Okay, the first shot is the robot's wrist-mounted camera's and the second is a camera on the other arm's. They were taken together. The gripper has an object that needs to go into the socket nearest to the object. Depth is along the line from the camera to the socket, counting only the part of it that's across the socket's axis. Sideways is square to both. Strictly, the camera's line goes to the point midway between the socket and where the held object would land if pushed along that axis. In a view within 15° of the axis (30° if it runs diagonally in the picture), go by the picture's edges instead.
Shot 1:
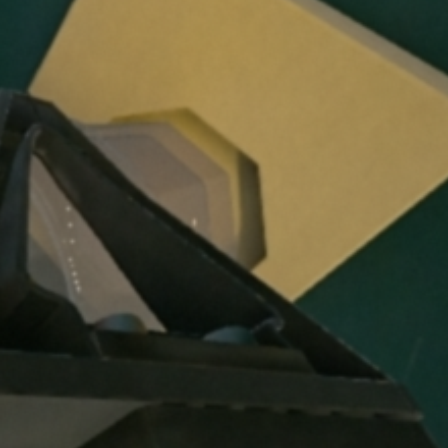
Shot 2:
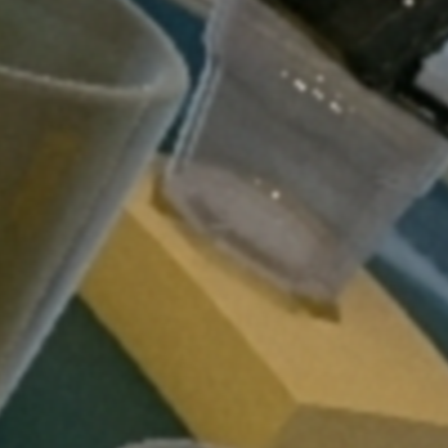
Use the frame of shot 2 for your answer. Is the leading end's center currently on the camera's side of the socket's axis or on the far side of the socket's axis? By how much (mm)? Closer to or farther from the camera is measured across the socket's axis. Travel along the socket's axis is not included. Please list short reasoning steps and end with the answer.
Shot 2: leading end at (249, 234), socket at (247, 245)
Shot 1: leading end at (144, 212), socket at (158, 210)
Let g be the gap along the axis, d the offset away from shot 2's camera, and s the offset to the right in shot 2
s ≈ -1.1 mm
In shot 2 it looks 3.7 mm out along the axis: 0.94 g + 0.33 d = 3.7
In shot 1 it looks 4.6 mm out along the axis: 0.53 g + 0.75 d - 0.41 s = 4.6
Solving: g = 2.7 mm, d = 3.7 mm
Answer: 3.7 mm to the far side
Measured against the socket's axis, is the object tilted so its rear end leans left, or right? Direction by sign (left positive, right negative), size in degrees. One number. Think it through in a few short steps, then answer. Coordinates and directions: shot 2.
Leading end at (249, 234)
50 mm back along its center line: (315, 113)
If it were straight, that would be at (315, 113)
The difference has a component of 0.4 px right
At about 3.49 px/mm, that's 0.4 / 3.49 = 0.1 mm
Its rear end leans asin(0.1 / 50) = 0° that way
Answer: 0
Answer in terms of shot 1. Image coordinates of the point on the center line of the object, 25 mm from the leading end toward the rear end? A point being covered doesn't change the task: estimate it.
(102, 228)
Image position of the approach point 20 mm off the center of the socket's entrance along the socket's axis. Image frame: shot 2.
(274, 198)
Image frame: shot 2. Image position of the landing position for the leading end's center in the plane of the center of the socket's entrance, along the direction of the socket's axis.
(246, 240)
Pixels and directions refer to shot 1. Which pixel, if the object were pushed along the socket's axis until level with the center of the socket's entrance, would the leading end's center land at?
(148, 211)
